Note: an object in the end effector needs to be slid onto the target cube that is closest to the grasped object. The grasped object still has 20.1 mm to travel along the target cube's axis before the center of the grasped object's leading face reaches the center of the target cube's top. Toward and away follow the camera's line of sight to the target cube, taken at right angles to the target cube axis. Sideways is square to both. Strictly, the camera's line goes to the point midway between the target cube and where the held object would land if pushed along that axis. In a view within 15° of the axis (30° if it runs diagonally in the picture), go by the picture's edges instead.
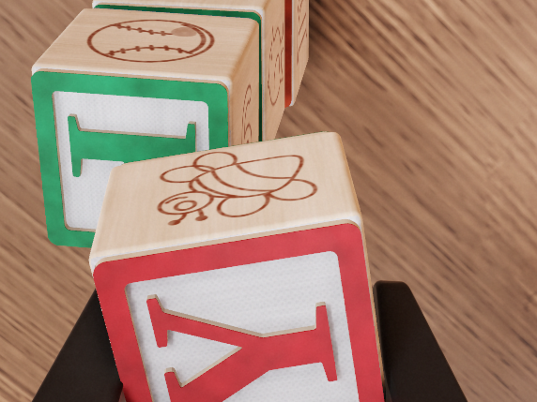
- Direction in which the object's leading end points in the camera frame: [-0.08, -0.46, 0.88]
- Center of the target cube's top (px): x=133, y=168
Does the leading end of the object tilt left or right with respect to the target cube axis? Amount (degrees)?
7° left
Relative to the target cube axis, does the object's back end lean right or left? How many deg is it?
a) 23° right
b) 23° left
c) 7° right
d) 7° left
c
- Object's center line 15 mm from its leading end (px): x=245, y=298
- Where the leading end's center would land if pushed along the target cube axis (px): x=264, y=181
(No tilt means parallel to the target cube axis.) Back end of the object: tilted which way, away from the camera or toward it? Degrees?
Toward the camera, 8°
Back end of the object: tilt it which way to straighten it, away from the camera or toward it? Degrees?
Away from the camera, 8°
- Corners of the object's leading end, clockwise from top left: x=112, y=163, x=336, y=127, x=364, y=323, x=159, y=356
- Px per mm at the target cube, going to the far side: 5.8
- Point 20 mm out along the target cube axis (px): x=98, y=232
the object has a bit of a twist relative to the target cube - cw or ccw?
ccw
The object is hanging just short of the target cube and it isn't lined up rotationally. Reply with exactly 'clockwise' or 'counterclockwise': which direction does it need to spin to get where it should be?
clockwise
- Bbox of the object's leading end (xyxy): [112, 127, 364, 356]
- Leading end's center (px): x=244, y=247
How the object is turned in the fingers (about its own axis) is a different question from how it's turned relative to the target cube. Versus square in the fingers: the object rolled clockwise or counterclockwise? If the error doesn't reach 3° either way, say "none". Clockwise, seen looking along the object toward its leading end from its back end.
Counterclockwise
